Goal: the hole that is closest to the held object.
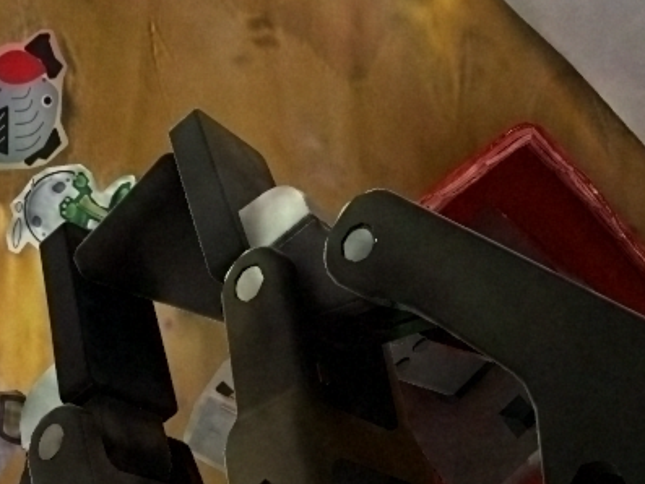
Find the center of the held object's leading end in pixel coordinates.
(474, 359)

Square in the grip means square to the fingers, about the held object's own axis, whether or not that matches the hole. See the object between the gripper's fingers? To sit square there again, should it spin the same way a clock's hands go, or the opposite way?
It should spin the same way as a clock's hands, by 9°.

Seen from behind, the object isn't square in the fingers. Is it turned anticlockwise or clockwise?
anticlockwise

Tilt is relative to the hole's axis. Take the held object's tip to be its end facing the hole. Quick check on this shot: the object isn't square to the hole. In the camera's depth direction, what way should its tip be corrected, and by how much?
Away from the camera, 3°

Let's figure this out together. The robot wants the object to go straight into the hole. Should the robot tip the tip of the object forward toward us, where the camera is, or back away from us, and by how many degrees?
Back away from us, 3 degrees.

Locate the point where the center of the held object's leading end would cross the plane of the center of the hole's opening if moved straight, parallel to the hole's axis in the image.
(479, 361)

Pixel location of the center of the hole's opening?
(471, 359)

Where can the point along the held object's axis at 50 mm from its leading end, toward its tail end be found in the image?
(404, 330)

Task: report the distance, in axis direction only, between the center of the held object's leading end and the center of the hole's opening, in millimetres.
4.2 mm

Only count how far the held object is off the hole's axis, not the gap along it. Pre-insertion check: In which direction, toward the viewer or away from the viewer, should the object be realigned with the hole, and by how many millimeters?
Away from the viewer, 2.8 mm

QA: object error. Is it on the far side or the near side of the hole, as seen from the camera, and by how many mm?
Near side, 2.8 mm

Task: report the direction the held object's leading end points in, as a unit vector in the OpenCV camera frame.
[0.51, 0.38, 0.77]

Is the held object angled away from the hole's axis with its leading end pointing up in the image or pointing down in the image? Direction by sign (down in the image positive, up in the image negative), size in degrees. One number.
0

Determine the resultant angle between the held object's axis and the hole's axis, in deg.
3°
